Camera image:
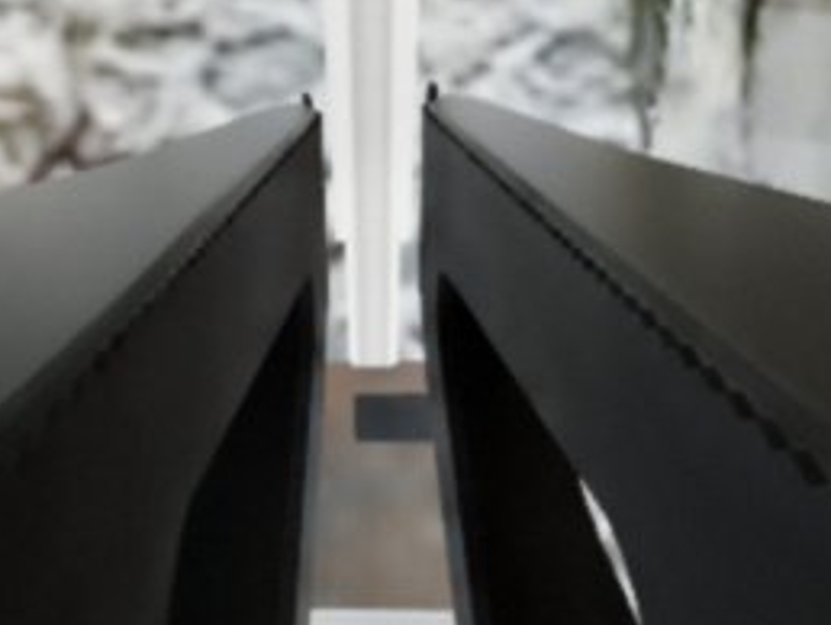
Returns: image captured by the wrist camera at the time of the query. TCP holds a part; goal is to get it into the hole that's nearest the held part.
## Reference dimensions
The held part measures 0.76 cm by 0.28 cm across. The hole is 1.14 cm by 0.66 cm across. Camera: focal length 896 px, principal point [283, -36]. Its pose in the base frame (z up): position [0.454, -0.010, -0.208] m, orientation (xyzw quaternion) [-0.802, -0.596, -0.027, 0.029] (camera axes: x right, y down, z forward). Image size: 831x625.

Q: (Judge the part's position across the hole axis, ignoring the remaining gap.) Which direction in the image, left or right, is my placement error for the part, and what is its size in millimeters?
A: Left, 3.0 mm

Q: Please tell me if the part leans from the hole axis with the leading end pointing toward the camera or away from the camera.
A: away

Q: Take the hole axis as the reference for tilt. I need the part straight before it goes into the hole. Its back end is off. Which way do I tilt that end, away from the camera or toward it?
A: Away from the camera.

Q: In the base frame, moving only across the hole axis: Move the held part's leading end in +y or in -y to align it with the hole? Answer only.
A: +y

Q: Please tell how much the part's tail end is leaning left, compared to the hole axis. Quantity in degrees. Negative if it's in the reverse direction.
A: -0.4

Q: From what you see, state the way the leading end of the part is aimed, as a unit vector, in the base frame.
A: [0.79, -0.12, -0.61]

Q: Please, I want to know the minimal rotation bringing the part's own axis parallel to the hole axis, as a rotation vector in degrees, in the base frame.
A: [-1, -3, 0]

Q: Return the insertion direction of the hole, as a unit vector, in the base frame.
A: [0.82, -0.13, -0.56]

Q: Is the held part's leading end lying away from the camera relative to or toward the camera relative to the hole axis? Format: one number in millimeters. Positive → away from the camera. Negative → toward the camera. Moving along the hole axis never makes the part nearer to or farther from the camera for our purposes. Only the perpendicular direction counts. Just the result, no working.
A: -3.0

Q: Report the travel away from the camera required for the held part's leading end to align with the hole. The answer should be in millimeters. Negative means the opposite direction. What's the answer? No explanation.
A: 3.0

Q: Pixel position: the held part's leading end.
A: [372, 354]

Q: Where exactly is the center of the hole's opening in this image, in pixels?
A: [397, 417]

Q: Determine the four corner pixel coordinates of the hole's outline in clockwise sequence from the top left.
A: [353, 393], [437, 393], [443, 442], [354, 442]

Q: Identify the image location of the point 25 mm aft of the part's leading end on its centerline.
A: [371, 223]

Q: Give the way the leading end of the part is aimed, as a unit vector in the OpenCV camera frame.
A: [0.06, 0.80, 0.60]

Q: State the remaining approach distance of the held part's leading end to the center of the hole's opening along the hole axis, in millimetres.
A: 18.7 mm

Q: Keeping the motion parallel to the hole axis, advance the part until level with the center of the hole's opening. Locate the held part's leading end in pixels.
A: [374, 438]

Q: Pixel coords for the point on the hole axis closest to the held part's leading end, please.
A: [398, 333]
